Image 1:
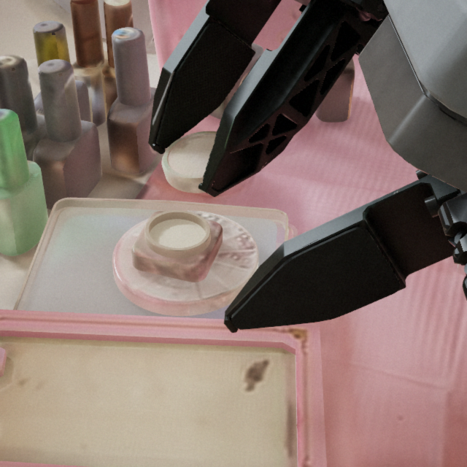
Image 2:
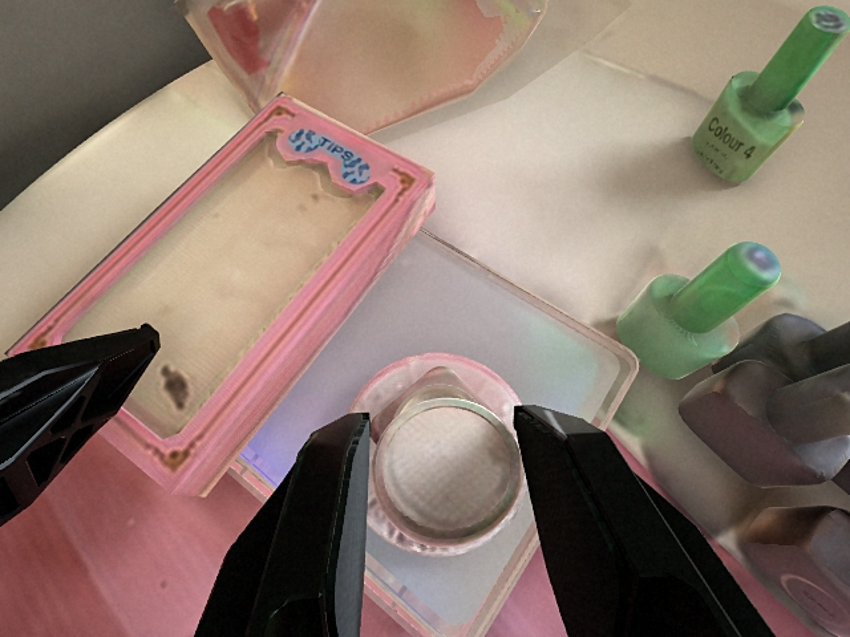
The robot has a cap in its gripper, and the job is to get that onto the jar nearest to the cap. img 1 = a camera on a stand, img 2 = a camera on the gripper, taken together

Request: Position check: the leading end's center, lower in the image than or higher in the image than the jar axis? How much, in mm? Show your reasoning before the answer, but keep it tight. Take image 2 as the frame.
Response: Leading end at (446, 472), jar at (438, 427)
Gap along the axis ≈ 23.4 mm
Pushed straight on, it lands at (444, 480)
Its miss has a component of 52.2 px down in the image
Scale that way ≈ 3.86 px/mm
Offset = 52.2 / 3.86 = 13.5 mm
Final answer: 13.5 mm lower
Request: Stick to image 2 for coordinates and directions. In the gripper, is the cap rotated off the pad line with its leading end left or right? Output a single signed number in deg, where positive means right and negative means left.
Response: 0
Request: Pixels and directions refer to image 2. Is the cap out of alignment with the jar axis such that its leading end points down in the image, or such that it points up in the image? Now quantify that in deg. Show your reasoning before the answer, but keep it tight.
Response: Leading end at (446, 472)
10 mm back along its center line: (448, 459)
If it were straight, that would be at (446, 468)
The difference has a component of 9.7 px up in the image
At about 5.25 px/mm, that's 9.7 / 5.25 = 1.8 mm
Its upper end leans asin(1.8 / 10) = 10° that way, so its leading end points down in the image
Final answer: 10 degrees down
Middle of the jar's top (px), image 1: (177, 229)
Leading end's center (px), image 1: (204, 167)
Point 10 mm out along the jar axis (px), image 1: (176, 208)
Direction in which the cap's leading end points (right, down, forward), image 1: [0.17, 0.73, 0.66]
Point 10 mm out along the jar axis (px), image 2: (438, 421)
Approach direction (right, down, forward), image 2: [0.03, 0.38, 0.92]
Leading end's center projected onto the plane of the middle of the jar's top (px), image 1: (205, 216)
